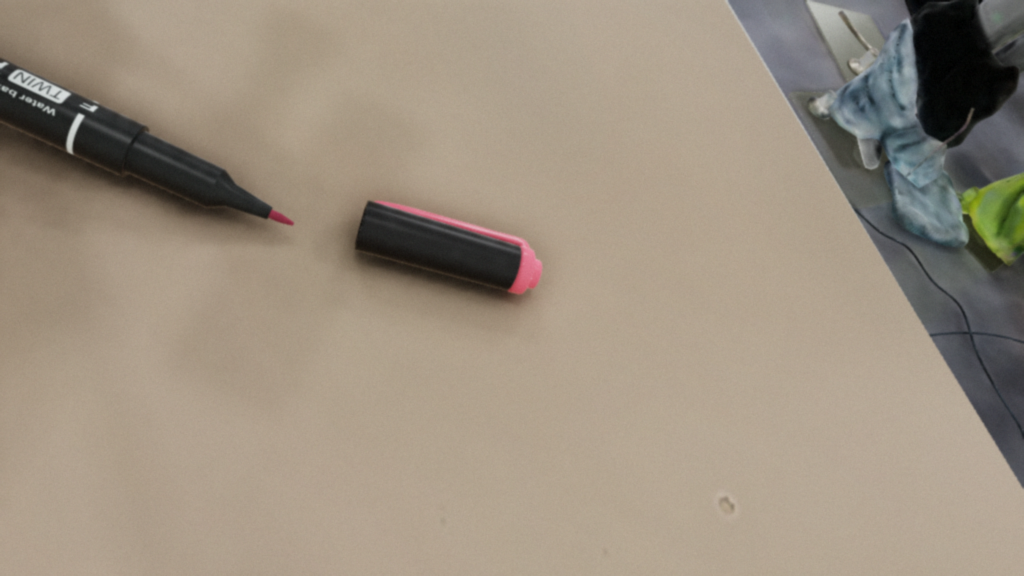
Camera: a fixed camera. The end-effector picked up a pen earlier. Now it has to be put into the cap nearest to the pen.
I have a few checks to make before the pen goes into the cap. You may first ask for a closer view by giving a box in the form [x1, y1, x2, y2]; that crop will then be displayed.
[140, 160, 400, 420]
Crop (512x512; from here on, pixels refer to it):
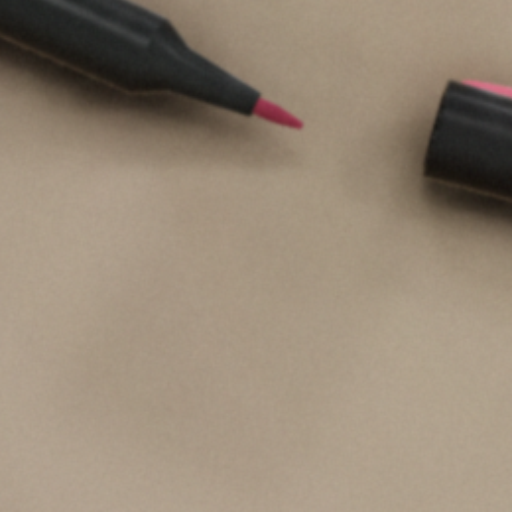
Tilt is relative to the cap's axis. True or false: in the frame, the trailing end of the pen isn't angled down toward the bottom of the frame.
True
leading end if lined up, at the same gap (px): (311, 92)
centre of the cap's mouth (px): (434, 127)
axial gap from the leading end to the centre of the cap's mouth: 12.5 mm
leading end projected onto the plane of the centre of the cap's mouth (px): (425, 160)
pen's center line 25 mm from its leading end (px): (55, 13)
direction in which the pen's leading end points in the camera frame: [0.87, 0.41, 0.28]
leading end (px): (303, 126)
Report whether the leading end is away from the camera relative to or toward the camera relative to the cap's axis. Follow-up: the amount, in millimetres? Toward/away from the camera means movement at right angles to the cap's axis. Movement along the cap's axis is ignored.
Hard to tell from this view: probably between 4.0 mm toward and 17.0 mm away. I'd look again from closer, or from another side.
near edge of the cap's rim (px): (436, 127)
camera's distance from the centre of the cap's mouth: 14.4 cm
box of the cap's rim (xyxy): [423, 87, 446, 167]
